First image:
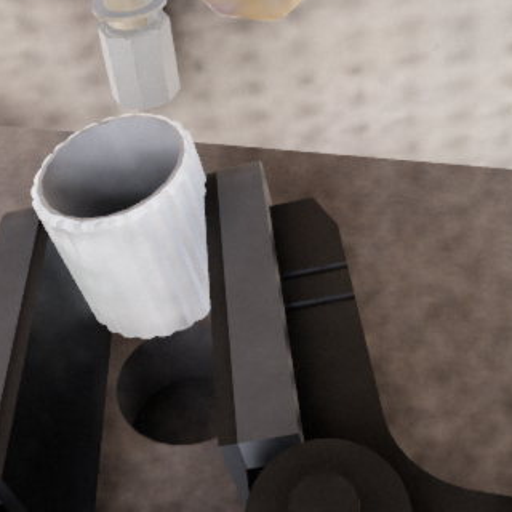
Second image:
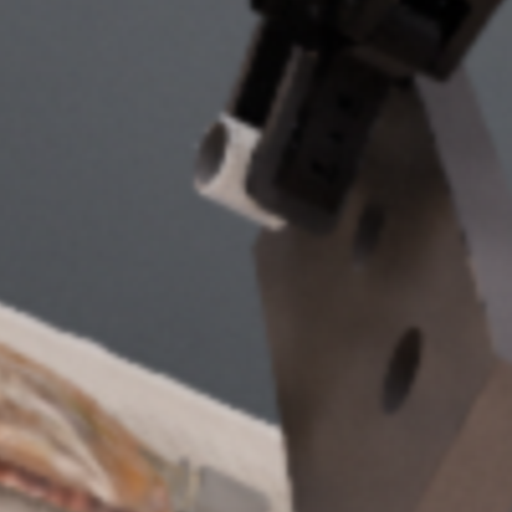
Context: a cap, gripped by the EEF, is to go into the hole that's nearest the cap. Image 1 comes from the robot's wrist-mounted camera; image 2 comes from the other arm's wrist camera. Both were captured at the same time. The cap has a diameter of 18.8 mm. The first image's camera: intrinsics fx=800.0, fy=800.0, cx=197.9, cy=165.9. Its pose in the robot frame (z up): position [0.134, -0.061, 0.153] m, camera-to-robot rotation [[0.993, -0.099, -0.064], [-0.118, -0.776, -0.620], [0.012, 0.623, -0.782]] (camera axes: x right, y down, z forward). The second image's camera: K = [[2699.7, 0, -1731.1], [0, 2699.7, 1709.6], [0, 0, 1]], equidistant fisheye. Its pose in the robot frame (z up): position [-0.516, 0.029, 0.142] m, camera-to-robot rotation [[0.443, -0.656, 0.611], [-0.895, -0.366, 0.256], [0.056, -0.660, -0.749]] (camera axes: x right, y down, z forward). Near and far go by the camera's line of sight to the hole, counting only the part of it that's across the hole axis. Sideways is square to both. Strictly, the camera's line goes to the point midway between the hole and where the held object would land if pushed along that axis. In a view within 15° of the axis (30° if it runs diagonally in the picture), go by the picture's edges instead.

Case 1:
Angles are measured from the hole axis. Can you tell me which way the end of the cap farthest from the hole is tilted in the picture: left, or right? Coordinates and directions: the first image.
Left
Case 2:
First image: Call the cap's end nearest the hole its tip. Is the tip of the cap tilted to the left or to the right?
The tip is tilted to the right.
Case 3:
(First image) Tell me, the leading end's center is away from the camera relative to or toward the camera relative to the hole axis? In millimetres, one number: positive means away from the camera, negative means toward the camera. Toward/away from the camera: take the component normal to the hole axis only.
0
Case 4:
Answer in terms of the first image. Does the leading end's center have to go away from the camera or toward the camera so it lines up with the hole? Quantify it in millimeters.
0 mm
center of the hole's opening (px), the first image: (186, 381)
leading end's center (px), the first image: (164, 283)
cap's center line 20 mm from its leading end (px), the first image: (111, 168)
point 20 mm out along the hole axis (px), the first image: (166, 283)
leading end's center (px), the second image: (290, 193)
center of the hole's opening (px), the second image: (368, 230)
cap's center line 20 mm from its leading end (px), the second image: (213, 154)
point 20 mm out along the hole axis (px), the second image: (289, 191)
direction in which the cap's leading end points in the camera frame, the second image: [0.95, 0.29, -0.13]
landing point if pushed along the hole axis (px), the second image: (368, 231)
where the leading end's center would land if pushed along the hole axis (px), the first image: (184, 379)
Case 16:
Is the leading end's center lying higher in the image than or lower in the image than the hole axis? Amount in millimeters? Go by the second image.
0 mm
